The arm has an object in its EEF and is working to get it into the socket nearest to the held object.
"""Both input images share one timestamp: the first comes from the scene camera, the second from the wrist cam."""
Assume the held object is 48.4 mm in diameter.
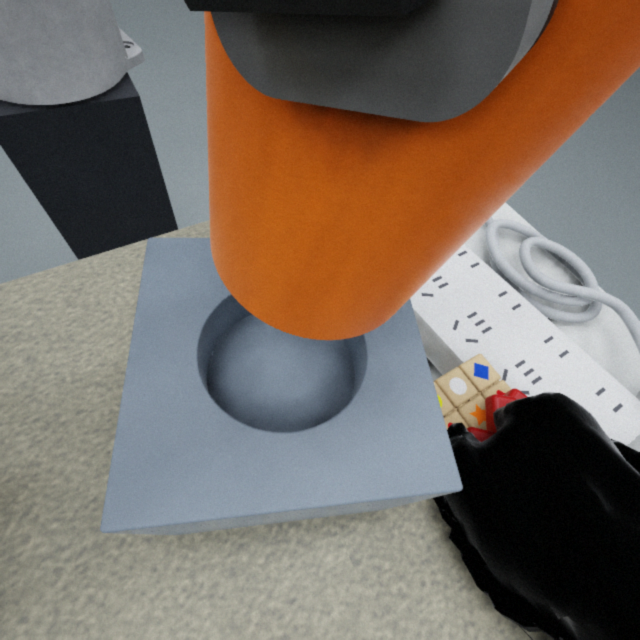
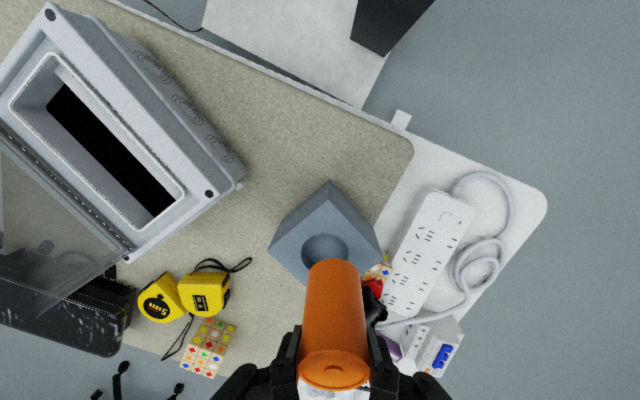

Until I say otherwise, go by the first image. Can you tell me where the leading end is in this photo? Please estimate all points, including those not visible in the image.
(316, 246)

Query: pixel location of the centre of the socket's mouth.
(284, 346)

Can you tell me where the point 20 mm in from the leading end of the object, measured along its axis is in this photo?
(341, 184)

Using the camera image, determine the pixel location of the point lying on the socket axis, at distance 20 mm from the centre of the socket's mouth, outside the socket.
(287, 313)

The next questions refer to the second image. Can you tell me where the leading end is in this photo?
(333, 277)

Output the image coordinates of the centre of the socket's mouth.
(324, 255)

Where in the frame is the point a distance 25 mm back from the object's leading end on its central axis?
(333, 299)

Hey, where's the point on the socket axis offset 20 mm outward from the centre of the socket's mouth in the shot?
(324, 265)

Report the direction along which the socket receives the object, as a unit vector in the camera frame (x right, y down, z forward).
[0.05, -0.34, 0.94]

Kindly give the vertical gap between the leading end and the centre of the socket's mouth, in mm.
37.9

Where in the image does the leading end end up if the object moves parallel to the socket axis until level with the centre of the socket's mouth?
(333, 255)

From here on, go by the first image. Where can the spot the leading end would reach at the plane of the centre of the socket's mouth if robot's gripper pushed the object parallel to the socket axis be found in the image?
(303, 325)

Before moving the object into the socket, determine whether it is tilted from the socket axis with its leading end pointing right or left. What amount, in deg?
8° left

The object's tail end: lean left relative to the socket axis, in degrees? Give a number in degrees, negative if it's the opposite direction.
-8

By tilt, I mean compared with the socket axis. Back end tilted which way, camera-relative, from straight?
Toward the camera.

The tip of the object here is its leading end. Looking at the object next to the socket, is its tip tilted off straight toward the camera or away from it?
Its tip is tilted off away from the camera.

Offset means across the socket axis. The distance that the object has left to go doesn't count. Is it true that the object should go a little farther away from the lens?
No

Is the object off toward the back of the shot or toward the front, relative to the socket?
Toward the back
